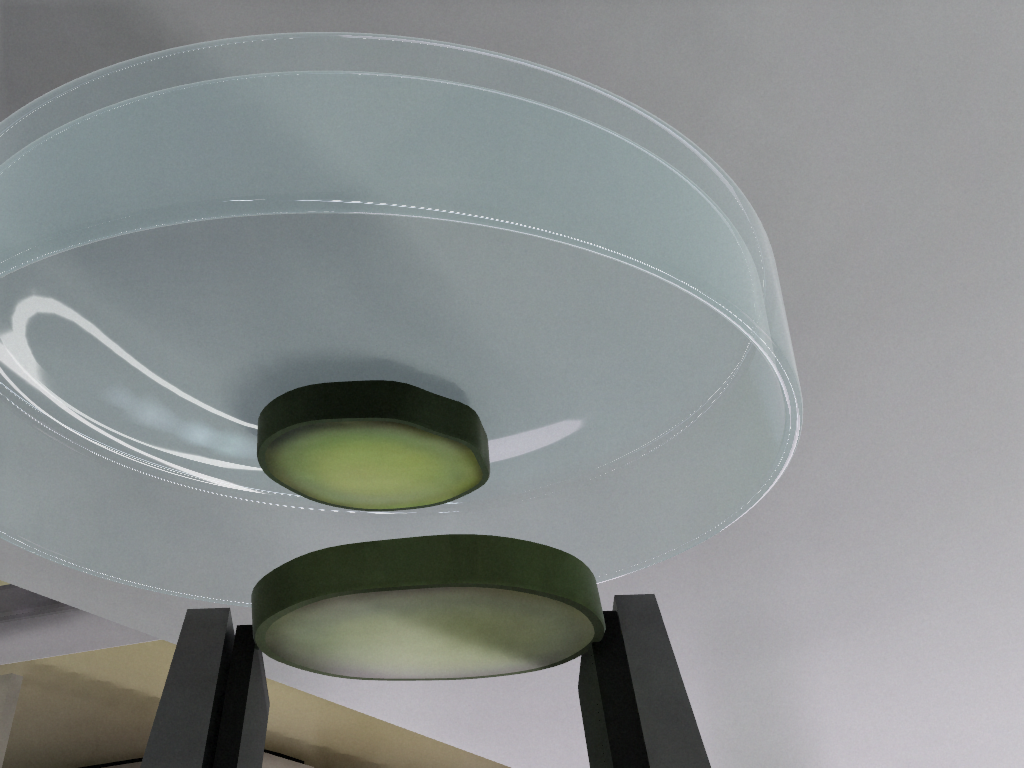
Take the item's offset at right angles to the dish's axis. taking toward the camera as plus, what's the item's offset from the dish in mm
+12.5 mm
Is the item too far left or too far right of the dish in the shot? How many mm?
Right, 6.5 mm
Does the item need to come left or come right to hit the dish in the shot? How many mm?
Left, 6.5 mm
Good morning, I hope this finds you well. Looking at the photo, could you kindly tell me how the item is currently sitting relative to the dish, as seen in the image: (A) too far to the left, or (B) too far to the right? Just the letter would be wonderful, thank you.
B
